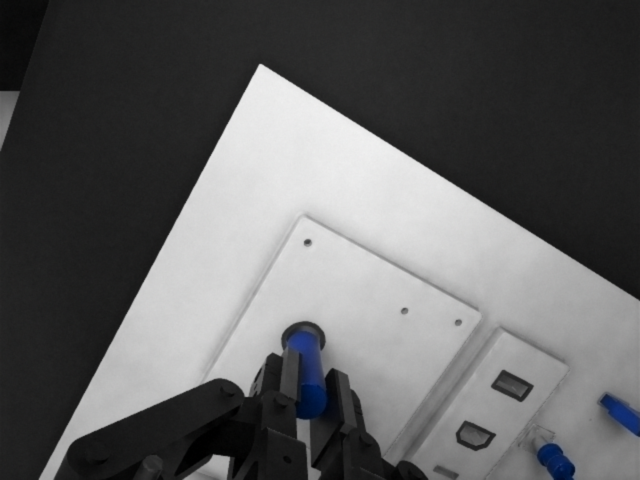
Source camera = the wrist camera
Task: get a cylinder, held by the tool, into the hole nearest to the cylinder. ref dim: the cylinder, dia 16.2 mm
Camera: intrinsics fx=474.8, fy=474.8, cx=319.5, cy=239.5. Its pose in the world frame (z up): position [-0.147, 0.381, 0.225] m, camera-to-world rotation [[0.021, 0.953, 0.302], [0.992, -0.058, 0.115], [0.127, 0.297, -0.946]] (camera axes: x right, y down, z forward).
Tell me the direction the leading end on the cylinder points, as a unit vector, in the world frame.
[0.07, 0.06, -1.00]

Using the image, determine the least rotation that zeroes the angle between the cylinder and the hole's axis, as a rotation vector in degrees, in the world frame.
[-3, 4, 0]

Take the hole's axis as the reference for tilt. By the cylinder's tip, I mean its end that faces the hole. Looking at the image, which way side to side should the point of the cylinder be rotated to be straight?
Left

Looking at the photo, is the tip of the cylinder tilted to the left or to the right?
To the right.

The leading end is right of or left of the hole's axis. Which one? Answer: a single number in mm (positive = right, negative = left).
-0.4

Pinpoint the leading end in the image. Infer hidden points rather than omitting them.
[303, 346]

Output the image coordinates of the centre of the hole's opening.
[303, 341]

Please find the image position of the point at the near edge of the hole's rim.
[300, 325]

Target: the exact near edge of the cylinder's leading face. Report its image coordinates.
[300, 330]

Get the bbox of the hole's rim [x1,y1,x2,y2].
[285, 325, 320, 356]

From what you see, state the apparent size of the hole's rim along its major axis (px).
35 px

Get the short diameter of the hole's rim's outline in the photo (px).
30 px

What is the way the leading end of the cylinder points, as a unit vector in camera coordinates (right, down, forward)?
[-0.07, -0.23, 0.97]

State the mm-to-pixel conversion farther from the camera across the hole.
1.8

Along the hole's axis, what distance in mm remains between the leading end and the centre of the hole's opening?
4.0 mm

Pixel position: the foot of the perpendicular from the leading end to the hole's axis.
[303, 345]

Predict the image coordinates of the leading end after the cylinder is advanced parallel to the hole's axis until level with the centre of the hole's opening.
[302, 342]

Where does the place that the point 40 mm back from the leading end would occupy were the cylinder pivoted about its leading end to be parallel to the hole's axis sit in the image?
[312, 395]
